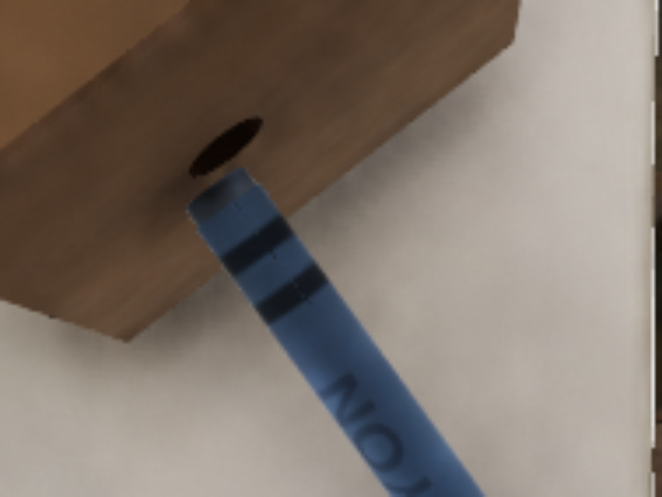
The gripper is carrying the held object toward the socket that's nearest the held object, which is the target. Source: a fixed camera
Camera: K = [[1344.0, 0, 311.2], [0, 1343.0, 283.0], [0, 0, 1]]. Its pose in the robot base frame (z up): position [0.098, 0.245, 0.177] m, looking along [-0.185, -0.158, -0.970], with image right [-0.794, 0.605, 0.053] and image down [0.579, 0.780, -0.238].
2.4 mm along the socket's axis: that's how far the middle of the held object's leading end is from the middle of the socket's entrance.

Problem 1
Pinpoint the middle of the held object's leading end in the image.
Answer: (212, 185)
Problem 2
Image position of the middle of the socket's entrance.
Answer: (225, 147)
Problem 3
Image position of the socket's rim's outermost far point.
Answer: (233, 157)
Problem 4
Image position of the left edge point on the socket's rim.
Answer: (189, 175)
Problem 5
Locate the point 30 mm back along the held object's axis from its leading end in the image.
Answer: (388, 428)
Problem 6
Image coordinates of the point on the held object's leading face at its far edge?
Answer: (214, 186)
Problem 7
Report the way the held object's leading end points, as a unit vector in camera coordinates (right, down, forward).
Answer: [-0.58, -0.81, -0.05]
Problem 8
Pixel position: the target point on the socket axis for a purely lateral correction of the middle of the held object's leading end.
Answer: (240, 165)
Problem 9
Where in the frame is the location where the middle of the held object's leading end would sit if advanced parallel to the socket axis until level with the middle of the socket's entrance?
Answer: (198, 167)
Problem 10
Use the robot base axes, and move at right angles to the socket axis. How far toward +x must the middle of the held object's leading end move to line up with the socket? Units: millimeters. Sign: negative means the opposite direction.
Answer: -3
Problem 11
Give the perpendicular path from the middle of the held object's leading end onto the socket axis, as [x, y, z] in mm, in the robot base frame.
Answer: [-3.4, 0.0, 0.2]
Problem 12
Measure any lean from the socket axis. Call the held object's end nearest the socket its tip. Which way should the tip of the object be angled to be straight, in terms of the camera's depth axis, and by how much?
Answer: Away from the camera, 12°
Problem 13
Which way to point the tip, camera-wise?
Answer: Away from the camera.
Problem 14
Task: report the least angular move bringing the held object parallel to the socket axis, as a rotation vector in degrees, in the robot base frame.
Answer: [12, 0, 0]
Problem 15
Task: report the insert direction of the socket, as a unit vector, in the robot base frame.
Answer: [0.00, -1.00, 0.00]
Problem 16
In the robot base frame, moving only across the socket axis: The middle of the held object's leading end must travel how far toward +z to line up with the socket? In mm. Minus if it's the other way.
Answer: 0
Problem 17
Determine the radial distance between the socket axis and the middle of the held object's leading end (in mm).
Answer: 3 mm
